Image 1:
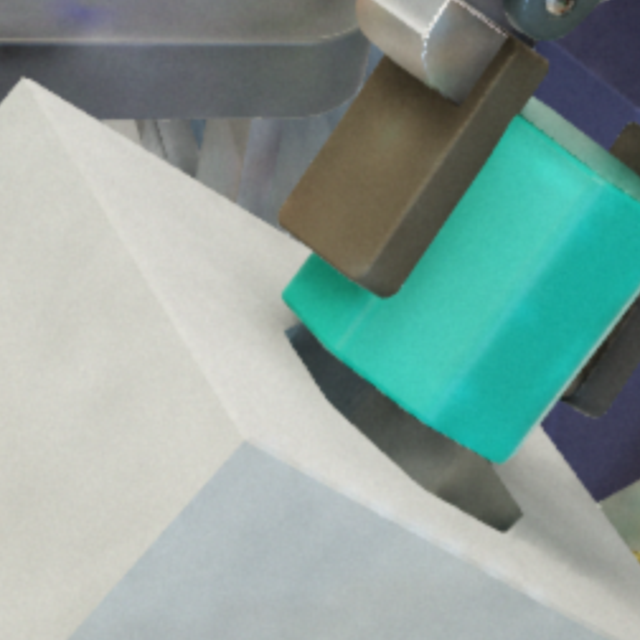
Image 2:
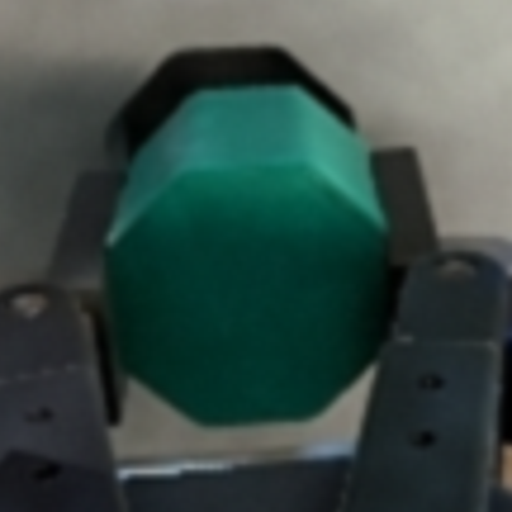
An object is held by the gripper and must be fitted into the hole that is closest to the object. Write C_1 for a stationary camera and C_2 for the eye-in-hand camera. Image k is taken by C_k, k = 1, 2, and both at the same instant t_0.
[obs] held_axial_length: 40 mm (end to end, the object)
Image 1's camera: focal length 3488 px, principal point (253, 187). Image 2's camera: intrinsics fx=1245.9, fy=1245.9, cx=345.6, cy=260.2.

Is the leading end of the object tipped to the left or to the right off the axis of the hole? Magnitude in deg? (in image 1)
Right, 5 deg
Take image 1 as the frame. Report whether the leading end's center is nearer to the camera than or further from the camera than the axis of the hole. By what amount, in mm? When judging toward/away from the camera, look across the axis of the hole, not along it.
Further, 1.0 mm
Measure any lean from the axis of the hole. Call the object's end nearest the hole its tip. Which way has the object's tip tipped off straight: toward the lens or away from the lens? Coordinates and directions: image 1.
Toward the lens, by 4°.
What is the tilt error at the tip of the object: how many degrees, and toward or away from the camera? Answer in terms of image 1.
4° toward the camera
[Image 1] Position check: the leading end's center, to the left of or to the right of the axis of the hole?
Left
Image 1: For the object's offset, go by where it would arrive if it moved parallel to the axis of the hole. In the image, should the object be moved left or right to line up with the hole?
Right
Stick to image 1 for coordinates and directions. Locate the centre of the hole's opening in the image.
(405, 424)
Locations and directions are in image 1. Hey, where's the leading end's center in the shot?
(397, 377)
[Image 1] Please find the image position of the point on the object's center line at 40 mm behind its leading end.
(575, 139)
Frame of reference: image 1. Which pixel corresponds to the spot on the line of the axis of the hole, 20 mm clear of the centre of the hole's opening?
(503, 315)
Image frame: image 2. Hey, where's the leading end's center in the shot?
(252, 199)
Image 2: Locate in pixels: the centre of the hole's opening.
(233, 170)
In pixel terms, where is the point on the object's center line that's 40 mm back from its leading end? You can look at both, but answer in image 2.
(251, 305)
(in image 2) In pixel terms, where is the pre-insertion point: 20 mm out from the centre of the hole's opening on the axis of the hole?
(227, 200)
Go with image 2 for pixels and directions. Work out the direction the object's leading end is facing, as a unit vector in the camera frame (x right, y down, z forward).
[-0.06, -0.39, 0.92]
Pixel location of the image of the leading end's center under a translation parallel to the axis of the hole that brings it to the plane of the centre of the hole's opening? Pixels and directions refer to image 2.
(253, 194)
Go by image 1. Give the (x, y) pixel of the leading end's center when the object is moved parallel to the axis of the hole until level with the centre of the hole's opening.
(378, 397)
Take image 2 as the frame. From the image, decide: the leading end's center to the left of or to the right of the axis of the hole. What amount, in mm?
Right, 3.2 mm
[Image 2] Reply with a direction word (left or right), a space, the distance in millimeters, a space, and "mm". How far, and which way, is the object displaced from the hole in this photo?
right 3.2 mm
